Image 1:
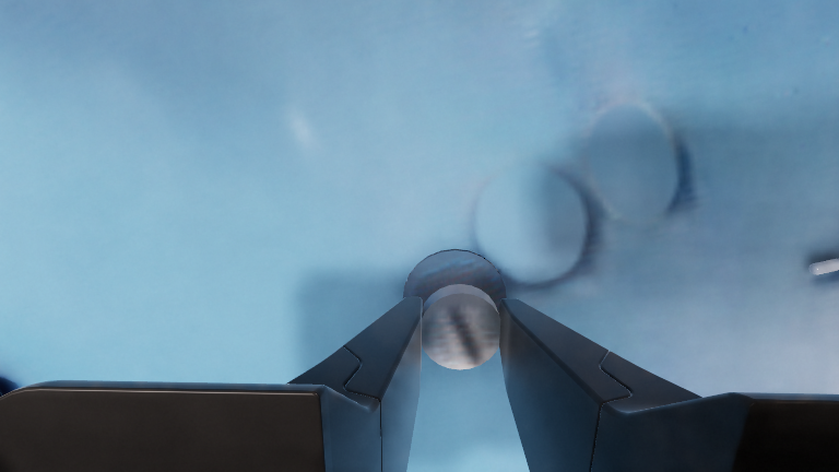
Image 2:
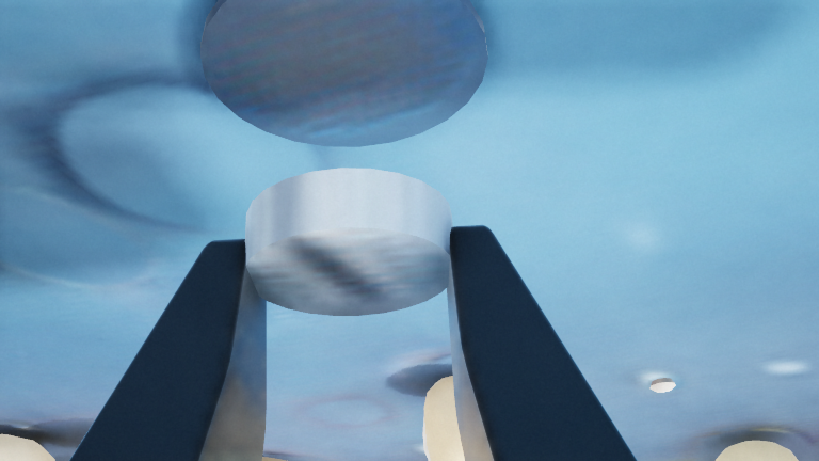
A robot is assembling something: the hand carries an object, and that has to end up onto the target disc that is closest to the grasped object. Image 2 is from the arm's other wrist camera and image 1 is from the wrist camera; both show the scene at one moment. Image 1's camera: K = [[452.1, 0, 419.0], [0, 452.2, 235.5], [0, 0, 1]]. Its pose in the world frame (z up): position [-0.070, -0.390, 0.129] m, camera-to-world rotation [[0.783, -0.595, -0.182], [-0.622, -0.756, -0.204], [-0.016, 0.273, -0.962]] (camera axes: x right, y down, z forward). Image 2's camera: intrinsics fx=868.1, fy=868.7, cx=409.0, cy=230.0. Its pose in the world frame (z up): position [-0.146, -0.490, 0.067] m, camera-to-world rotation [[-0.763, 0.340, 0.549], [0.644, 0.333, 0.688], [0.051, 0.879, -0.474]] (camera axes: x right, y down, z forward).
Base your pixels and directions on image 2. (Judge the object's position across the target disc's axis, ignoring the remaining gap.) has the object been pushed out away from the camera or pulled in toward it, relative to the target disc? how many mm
pushed out away from the camera, 2 mm

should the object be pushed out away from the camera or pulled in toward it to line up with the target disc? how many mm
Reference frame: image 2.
pulled in toward the camera, 2 mm

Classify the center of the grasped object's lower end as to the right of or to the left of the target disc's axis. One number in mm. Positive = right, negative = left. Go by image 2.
0
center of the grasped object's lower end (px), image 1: (459, 321)
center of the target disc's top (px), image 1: (454, 299)
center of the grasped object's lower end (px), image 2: (349, 221)
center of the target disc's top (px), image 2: (345, 68)
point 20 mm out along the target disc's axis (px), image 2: (349, 235)
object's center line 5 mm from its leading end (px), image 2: (350, 267)
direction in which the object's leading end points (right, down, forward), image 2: [-0.05, -0.89, 0.46]
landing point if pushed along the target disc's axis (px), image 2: (346, 79)
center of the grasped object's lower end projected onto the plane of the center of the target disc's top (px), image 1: (454, 293)

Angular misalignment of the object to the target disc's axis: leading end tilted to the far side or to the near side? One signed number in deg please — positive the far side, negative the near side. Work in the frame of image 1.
1
